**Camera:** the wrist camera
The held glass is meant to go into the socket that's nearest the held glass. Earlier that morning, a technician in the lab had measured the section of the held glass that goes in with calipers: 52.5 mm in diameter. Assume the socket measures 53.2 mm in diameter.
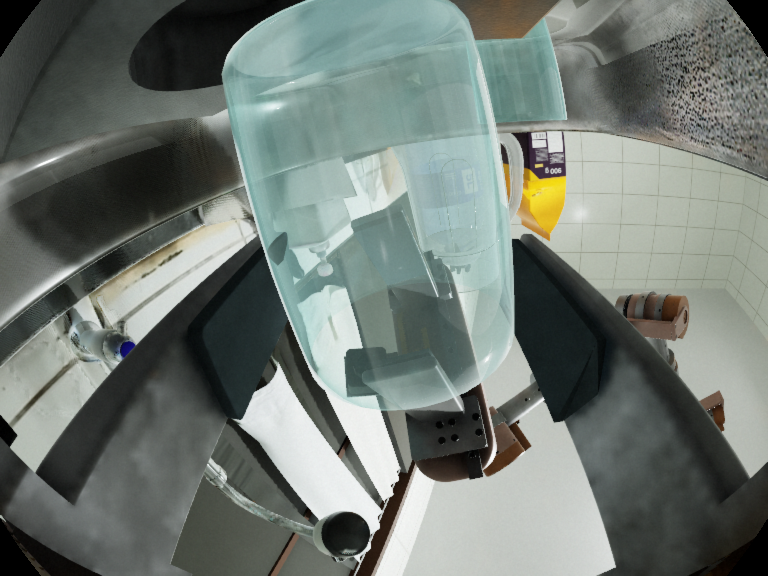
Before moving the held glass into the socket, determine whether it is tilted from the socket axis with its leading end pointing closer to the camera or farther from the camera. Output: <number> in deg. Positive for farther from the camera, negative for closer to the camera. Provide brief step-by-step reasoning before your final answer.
Leading end at [343, 40]
50 mm back along its center line: [392, 256]
If it were straight, that would be at [390, 255]
The difference has a component of 1.4 px closer to the camera
At about 1.68 px/mm, that's 1.4 / 1.68 = 0.8 mm
Its tail end leans asin(0.8 / 50) = 1° that way, so its leading end points farther from the camera
Answer: 1
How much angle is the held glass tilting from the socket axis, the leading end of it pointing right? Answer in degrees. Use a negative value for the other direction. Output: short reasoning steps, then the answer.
Leading end at [343, 40]
50 mm back along its center line: [392, 256]
If it were straight, that would be at [390, 255]
The difference has a component of 1.5 px right
At about 4.26 px/mm, that's 1.5 / 4.26 = 0.4 mm
Its tail end leans asin(0.4 / 50) = 0° that way
Answer: 0
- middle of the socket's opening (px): [259, 41]
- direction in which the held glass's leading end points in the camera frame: [-0.21, -0.87, -0.45]
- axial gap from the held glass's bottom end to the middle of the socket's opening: 4.3 mm
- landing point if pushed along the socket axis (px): [339, 23]
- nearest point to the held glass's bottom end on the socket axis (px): [262, 58]
